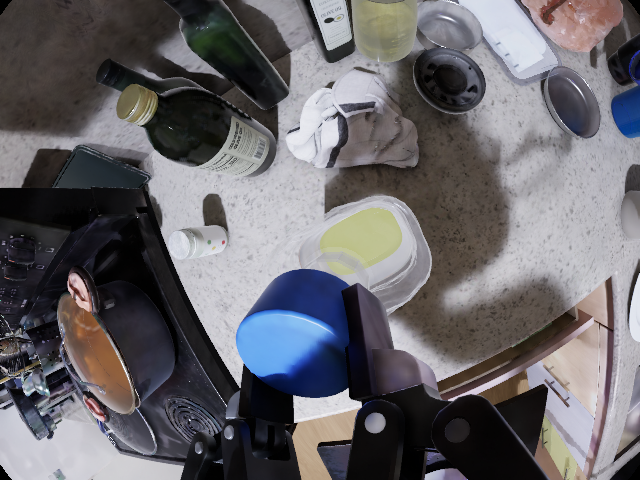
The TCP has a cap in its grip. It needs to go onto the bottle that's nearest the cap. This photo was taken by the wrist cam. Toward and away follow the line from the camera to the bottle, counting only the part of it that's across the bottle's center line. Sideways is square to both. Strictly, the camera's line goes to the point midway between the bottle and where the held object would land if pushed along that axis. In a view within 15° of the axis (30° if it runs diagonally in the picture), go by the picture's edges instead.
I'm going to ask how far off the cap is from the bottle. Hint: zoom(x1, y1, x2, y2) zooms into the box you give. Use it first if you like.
zoom(230, 200, 420, 390)
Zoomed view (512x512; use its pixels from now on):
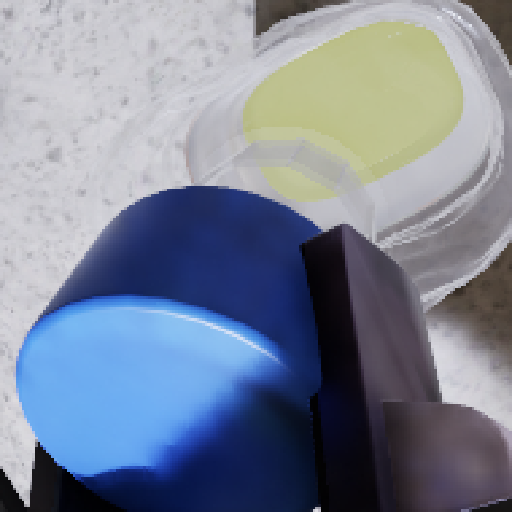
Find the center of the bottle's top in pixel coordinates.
(265, 263)
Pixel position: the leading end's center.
(225, 307)
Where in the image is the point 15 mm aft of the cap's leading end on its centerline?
(197, 376)
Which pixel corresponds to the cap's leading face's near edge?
(291, 202)
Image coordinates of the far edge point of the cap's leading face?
(173, 387)
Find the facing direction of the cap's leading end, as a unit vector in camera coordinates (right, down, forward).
[0.22, -0.38, 0.90]
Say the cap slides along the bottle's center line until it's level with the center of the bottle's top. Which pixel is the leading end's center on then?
(248, 270)
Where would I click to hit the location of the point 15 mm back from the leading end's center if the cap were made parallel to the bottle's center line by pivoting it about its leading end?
(199, 349)
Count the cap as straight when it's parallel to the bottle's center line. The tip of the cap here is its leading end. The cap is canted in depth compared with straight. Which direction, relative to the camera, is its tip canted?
Toward the camera
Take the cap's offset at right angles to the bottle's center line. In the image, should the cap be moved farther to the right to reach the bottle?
Yes
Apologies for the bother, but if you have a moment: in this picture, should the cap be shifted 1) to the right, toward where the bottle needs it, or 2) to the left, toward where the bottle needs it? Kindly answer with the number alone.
1
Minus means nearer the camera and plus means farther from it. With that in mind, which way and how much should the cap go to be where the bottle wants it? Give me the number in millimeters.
-2.8 mm
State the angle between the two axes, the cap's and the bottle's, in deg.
17
